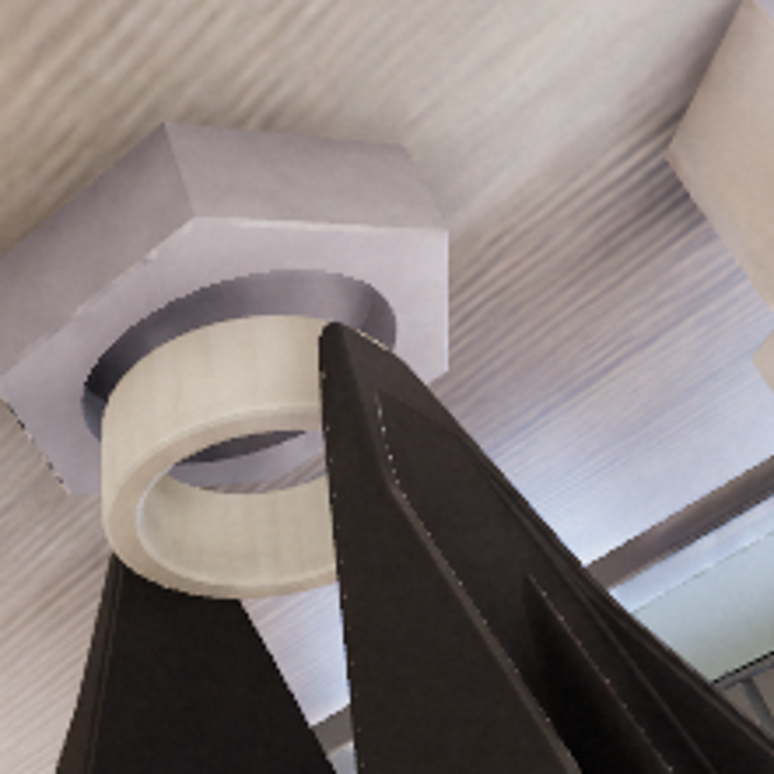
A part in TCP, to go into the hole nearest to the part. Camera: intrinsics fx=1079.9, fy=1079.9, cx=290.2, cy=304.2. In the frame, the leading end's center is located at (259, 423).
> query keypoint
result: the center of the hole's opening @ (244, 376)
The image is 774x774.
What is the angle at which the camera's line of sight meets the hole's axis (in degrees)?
59

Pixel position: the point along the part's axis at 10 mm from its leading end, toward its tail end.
(267, 484)

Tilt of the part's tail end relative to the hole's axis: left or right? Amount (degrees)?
9° left

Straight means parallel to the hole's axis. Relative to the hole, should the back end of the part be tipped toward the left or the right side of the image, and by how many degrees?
Toward the right side, 9 degrees

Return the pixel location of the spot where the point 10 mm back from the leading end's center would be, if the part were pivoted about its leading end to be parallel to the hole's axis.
(281, 487)

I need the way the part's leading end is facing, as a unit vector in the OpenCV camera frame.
[-0.12, -0.71, 0.69]

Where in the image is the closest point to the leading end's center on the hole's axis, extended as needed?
(259, 423)

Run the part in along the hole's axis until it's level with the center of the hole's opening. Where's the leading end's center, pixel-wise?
(244, 376)

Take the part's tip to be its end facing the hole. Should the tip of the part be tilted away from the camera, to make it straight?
No

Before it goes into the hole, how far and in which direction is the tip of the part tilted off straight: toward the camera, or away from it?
10° away from the camera

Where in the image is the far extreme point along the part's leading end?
(284, 507)

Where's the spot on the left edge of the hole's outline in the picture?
(87, 428)
